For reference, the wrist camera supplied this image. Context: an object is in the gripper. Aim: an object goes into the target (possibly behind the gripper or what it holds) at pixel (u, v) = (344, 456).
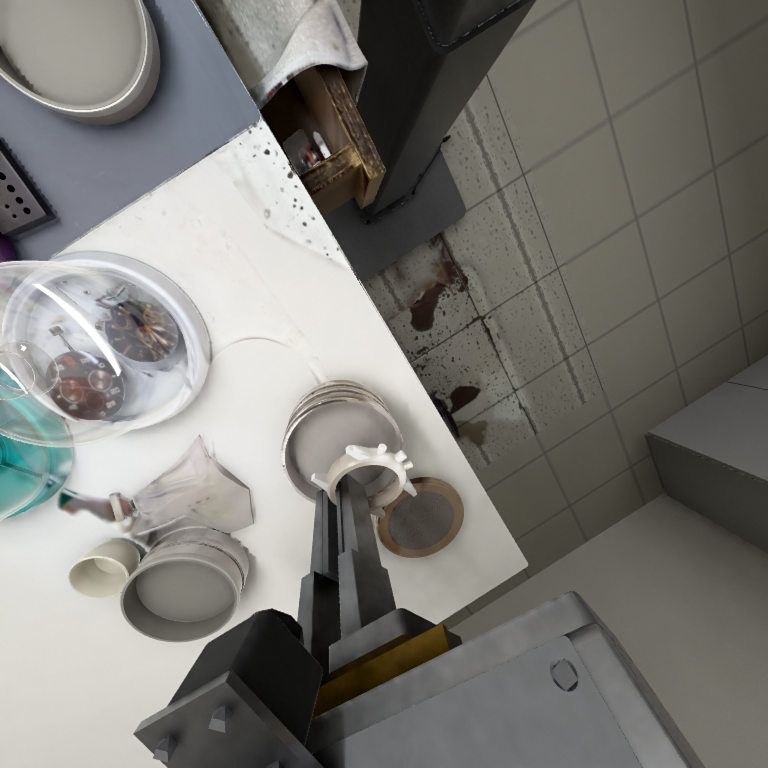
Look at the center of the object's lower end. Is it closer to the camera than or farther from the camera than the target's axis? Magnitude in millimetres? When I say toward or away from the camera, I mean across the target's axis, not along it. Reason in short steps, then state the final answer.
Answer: Leading end at (365, 474), target at (344, 456)
Gap along the axis ≈ 15.7 mm
Pushed straight in, it lands at (362, 459)
Its miss has a component of 6.1 px farther from the camera
Scale that way ≈ 1.59 px/mm
Offset = 6.1 / 1.59 = 3.8 mm
Final answer: 3.8 mm farther

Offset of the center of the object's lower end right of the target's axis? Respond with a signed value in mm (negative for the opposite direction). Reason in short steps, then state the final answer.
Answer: Leading end at (365, 474), target at (344, 456)
Gap along the axis ≈ 15.7 mm
Pushed straight in, it lands at (362, 459)
Its miss has a component of 17.9 px right
Scale that way ≈ 1.79 px/mm
Offset = 17.9 / 1.79 = 10.0 mm
Final answer: 10.0

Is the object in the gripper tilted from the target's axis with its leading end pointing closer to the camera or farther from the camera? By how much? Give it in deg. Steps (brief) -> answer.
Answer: Leading end at (365, 474)
10 mm back along its center line: (368, 490)
If it were straight, that would be at (367, 485)
The difference has a component of 5.3 px farther from the camera
At about 1.78 px/mm, that's 5.3 / 1.78 = 3.0 mm
Its rear end leans asin(3.0 / 10) = 17° that way, so its leading end points closer to the camera
Final answer: 17 deg closer
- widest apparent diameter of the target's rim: 116 px
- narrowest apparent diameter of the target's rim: 103 px
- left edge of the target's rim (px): (285, 465)
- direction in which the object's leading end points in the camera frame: [-0.19, -0.53, 0.83]
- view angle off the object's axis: 49 deg
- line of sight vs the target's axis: 28 deg
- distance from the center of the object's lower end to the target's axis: 10.7 mm
